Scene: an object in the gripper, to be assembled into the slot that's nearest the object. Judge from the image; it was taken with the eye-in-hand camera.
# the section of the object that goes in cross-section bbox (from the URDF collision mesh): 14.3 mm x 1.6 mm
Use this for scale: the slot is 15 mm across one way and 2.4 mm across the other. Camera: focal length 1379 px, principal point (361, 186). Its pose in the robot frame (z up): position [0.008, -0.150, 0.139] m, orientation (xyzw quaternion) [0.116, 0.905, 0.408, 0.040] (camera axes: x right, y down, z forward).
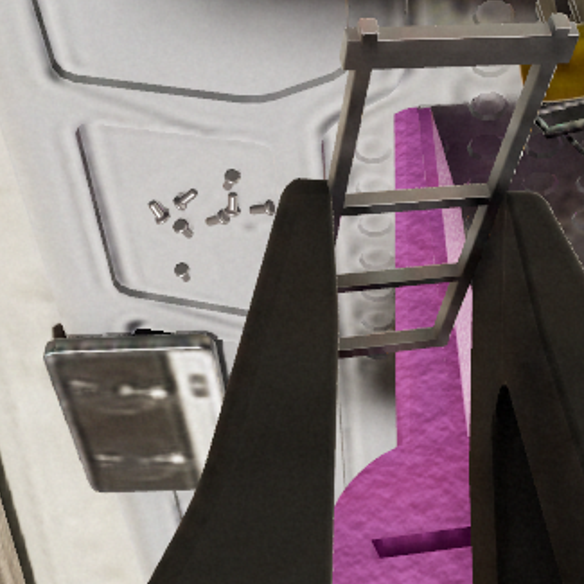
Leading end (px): (370, 351)
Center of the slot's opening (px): (437, 540)
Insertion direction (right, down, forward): [0.24, 0.64, 0.73]
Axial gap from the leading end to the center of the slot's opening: 34 mm
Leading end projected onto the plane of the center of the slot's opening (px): (443, 522)
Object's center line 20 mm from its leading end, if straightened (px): (311, 216)

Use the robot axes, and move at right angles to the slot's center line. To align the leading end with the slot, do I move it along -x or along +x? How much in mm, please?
1 mm +x

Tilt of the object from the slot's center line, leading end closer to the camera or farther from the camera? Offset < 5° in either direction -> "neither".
Farther

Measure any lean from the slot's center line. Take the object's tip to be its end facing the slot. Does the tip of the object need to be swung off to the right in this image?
Yes.

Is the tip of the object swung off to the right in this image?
No.

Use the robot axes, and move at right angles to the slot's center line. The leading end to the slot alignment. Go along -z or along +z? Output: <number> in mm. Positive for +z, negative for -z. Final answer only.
2

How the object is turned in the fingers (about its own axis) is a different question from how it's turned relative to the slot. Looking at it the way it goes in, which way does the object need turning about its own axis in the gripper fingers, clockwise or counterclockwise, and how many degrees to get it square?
9° clockwise

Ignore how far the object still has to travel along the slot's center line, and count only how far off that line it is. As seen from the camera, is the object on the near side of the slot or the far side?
far

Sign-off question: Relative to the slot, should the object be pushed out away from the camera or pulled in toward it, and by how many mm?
In toward the camera, 2 mm

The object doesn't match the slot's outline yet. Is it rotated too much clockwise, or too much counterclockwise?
It's rotated too much counterclockwise.

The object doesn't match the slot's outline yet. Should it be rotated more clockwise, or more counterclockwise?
It should be rotated more clockwise.

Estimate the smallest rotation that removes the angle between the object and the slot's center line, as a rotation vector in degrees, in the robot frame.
[3, 0, 22]

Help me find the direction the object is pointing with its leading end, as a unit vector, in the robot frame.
[0.38, 0.92, -0.05]
